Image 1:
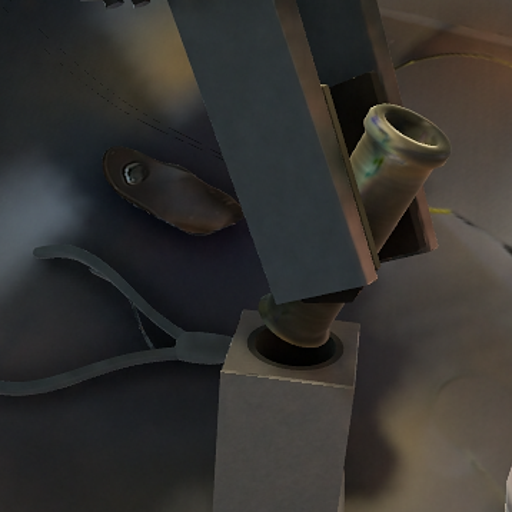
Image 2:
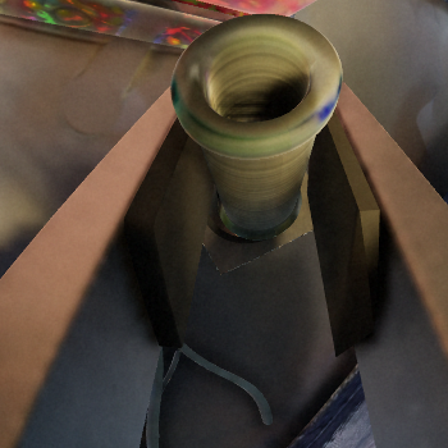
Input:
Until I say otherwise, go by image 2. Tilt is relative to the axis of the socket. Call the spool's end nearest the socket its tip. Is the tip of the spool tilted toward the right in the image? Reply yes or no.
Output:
yes

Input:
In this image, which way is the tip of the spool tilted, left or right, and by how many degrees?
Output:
Right, 4 degrees

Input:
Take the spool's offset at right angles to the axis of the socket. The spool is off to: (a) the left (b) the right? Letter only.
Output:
b

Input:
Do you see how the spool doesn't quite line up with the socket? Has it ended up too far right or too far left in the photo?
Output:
It's ended up too far right.

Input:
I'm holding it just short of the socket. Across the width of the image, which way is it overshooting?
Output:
To the right.

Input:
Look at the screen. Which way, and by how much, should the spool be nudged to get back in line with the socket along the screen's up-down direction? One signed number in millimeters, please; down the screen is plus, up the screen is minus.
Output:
+0.6 mm

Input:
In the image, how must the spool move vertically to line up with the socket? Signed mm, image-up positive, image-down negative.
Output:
-0.6 mm

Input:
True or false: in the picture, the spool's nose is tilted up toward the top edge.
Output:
False

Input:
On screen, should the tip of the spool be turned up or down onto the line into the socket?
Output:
up
